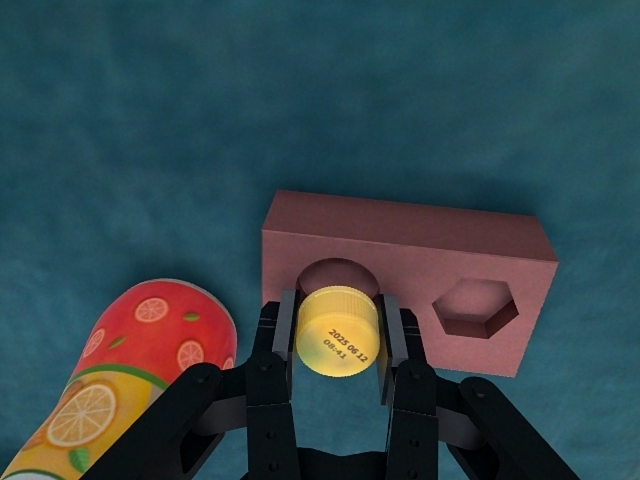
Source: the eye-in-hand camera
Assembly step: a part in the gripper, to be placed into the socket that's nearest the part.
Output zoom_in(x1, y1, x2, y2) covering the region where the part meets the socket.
zoom_in(260, 220, 440, 400)
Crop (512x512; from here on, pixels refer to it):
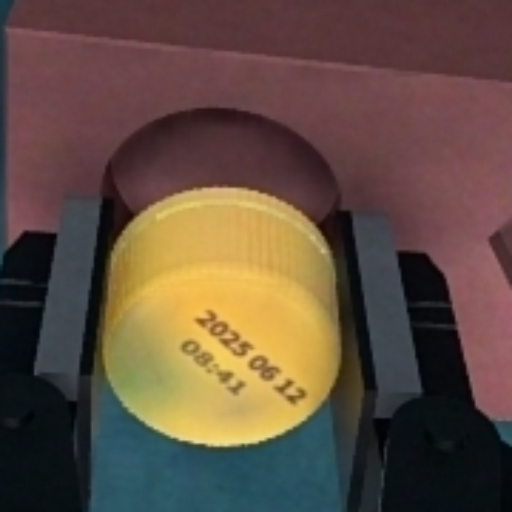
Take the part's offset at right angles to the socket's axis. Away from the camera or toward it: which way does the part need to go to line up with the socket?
toward
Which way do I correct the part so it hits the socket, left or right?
left
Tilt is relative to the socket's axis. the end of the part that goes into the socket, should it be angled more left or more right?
right
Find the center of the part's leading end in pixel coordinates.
(221, 278)
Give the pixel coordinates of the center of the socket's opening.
(220, 208)
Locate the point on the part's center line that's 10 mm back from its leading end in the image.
(221, 328)
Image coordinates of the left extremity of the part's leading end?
(107, 269)
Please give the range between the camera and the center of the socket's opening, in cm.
20.7 cm
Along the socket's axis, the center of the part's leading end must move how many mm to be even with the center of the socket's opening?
12.9 mm
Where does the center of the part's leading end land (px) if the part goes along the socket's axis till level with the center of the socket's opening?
(228, 218)
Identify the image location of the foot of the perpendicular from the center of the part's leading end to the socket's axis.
(212, 267)
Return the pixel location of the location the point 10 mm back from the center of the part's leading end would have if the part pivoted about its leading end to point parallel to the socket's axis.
(214, 330)
